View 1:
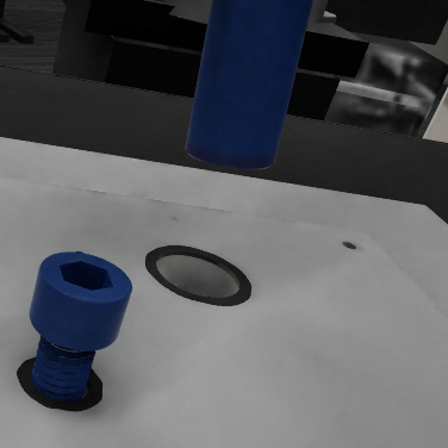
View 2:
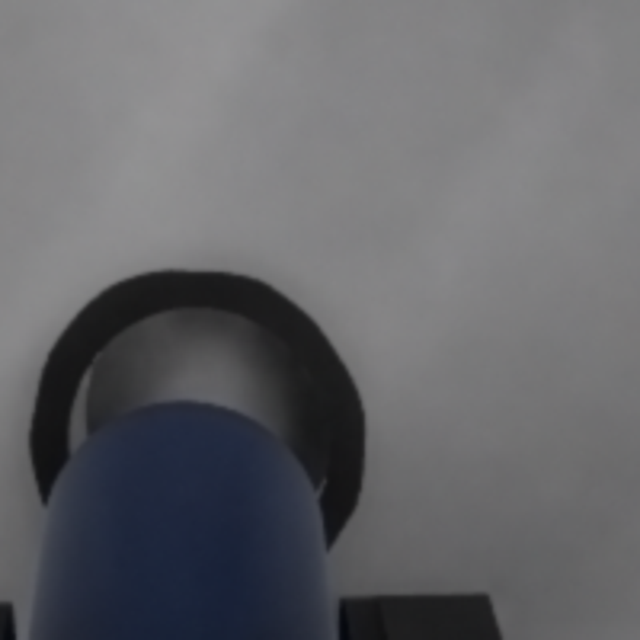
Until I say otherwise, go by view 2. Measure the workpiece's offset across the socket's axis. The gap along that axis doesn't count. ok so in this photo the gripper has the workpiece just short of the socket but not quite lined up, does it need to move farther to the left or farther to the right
farther to the left

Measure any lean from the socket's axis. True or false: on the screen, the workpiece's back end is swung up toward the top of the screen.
False

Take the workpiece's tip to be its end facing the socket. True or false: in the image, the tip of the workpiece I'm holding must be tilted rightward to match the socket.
True

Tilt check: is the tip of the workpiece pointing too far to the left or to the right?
left

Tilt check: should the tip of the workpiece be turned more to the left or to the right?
right
